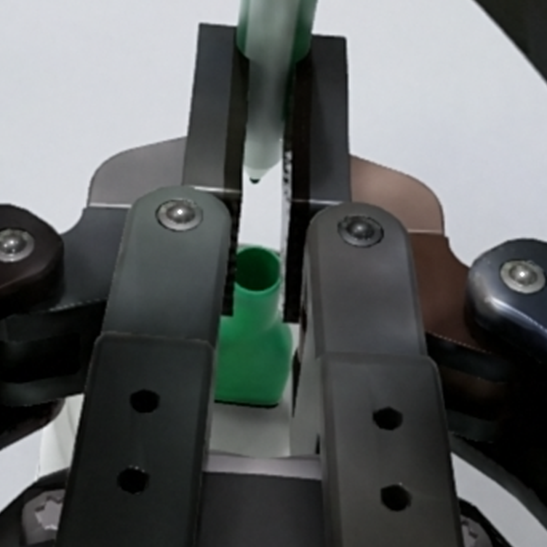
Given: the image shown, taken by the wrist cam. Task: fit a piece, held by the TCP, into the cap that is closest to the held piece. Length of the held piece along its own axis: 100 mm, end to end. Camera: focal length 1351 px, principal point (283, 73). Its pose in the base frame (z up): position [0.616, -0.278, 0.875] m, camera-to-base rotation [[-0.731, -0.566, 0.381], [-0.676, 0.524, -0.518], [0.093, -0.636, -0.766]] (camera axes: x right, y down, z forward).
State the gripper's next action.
Swing the piece's upper end 10 deg away from the camera, pivoting on its lower end. Shift the piece 0.0023 m right. Then push it straight in.
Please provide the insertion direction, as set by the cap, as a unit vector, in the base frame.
[0.00, 0.00, -1.00]
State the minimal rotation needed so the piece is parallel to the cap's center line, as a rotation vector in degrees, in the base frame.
[8, 6, 0]
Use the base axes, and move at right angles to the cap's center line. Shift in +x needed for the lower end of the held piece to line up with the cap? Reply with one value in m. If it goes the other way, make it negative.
-0.0016
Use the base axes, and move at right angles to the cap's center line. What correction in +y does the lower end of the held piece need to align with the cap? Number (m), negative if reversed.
-0.0017
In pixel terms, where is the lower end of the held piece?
(254, 184)
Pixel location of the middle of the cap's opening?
(255, 269)
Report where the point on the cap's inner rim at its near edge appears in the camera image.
(252, 291)
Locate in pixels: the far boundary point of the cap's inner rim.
(258, 248)
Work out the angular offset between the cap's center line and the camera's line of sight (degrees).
32 deg
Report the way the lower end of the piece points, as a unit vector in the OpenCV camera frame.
[-0.08, 0.50, 0.86]
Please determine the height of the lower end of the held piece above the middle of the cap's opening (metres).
0.0273 m
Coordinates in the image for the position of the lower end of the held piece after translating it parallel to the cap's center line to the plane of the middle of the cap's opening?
(242, 269)
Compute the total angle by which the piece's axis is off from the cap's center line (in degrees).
10 deg
